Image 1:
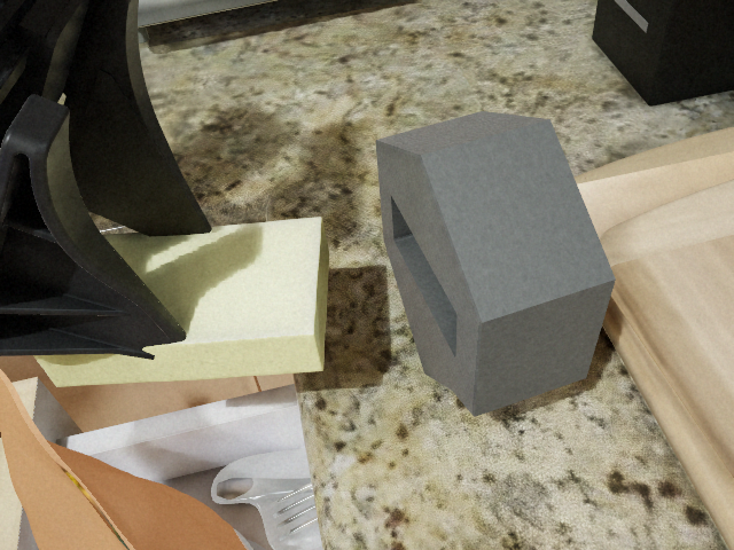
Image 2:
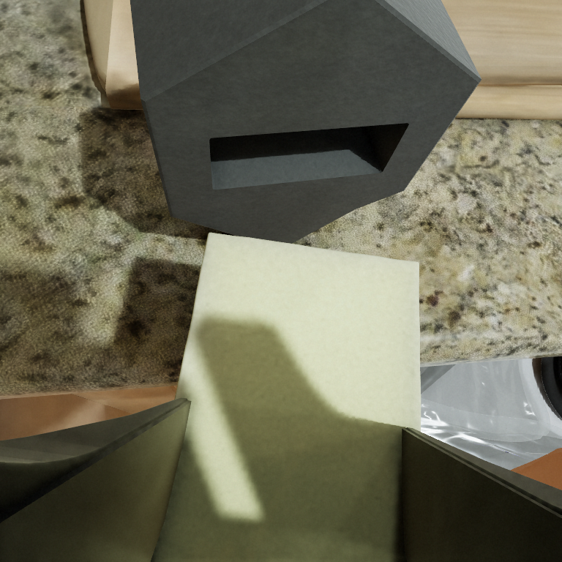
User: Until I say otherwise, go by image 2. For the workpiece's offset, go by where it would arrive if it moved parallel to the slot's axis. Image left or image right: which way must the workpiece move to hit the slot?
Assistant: Image right

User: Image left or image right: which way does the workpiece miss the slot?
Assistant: Image left

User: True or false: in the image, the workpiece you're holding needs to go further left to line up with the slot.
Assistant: False

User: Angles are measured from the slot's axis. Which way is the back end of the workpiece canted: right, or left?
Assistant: It's canted left.

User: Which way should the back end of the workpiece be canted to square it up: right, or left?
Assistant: It should be canted right.

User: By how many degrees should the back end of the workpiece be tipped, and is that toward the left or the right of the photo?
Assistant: 18°, toward the right.

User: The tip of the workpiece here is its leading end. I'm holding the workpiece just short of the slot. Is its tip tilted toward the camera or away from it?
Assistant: Away from the camera.

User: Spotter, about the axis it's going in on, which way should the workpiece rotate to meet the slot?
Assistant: Clockwise
